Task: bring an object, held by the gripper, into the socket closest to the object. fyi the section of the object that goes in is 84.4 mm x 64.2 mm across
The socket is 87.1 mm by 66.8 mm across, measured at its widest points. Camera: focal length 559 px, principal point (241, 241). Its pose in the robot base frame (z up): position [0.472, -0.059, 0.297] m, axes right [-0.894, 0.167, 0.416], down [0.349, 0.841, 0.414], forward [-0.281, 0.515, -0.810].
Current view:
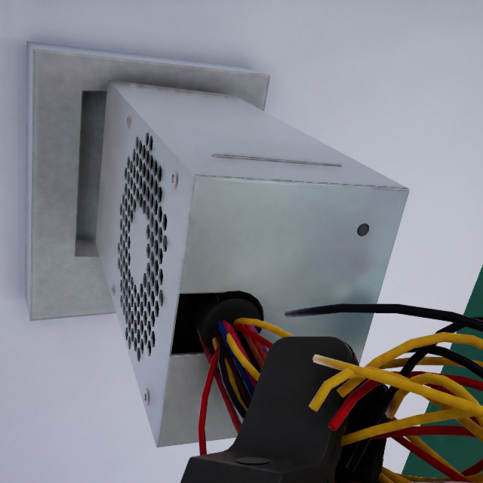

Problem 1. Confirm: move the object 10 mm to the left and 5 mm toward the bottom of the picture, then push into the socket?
Not yet. Swing the object's rear end 4.6° to the right, pivoting on its leading end. Then make that move, and guide it straight in.
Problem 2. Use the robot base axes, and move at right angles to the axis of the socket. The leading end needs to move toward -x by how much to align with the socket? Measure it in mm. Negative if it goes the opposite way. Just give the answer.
-11
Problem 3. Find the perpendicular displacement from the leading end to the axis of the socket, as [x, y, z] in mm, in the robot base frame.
[10.6, 3.5, 0.0]
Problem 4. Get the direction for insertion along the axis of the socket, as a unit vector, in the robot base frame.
[0.00, 0.00, -1.00]
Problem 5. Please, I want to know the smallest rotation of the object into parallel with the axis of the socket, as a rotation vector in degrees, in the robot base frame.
[-3, -4, 0]
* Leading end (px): (164, 169)
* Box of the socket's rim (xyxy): [74, 89, 214, 257]
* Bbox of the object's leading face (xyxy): [95, 79, 234, 244]
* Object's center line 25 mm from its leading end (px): (175, 185)
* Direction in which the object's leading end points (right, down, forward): [-0.34, -0.40, 0.85]
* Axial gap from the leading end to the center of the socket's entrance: 5 mm
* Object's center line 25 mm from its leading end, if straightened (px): (180, 186)
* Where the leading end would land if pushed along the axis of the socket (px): (161, 167)
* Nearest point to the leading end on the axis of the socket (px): (146, 182)
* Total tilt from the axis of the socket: 4.9°
